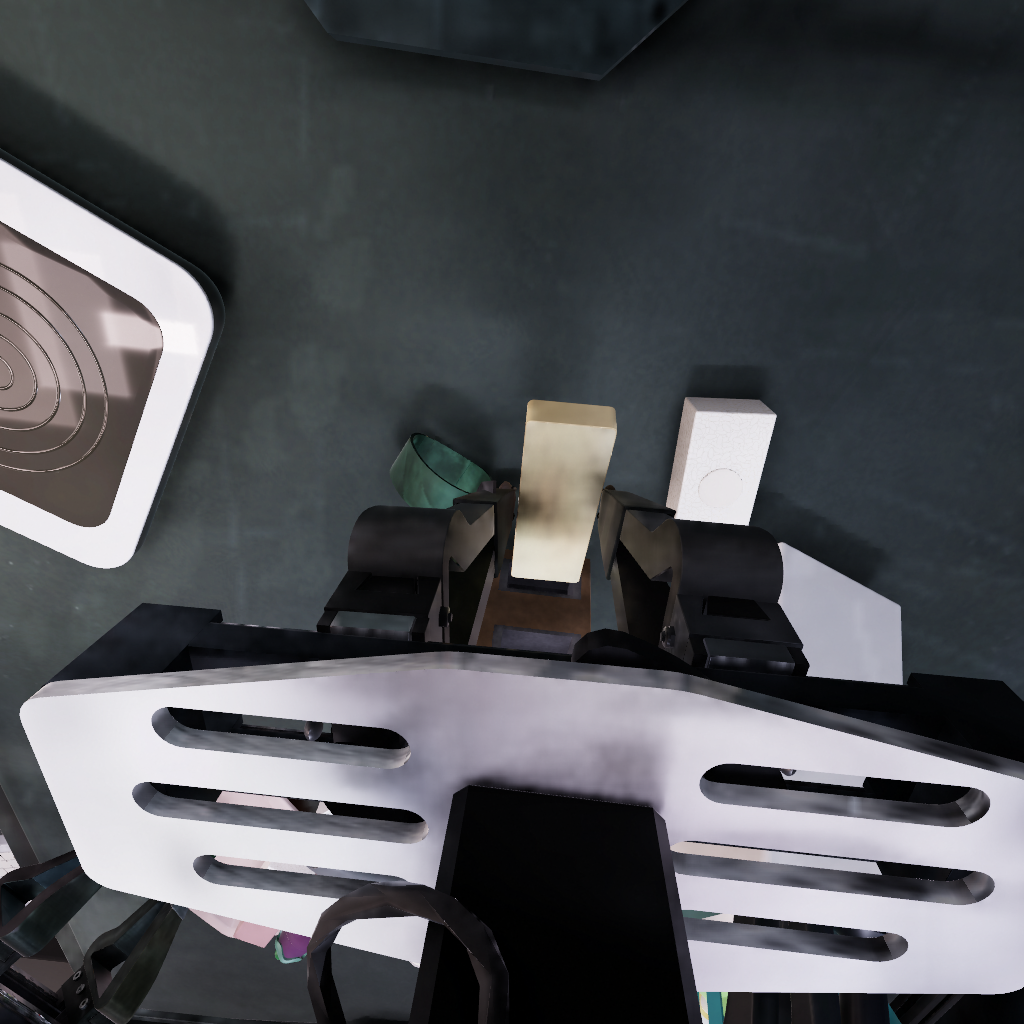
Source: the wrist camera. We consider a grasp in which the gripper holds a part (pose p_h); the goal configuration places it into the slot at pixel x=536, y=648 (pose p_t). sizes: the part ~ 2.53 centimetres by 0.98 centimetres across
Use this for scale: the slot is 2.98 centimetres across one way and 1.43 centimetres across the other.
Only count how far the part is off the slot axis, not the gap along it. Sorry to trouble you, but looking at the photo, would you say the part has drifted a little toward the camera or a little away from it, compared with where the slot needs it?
away
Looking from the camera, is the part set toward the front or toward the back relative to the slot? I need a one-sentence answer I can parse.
It is set toward the back.
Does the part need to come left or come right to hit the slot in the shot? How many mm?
Right, 4 mm
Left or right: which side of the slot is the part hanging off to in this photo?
left
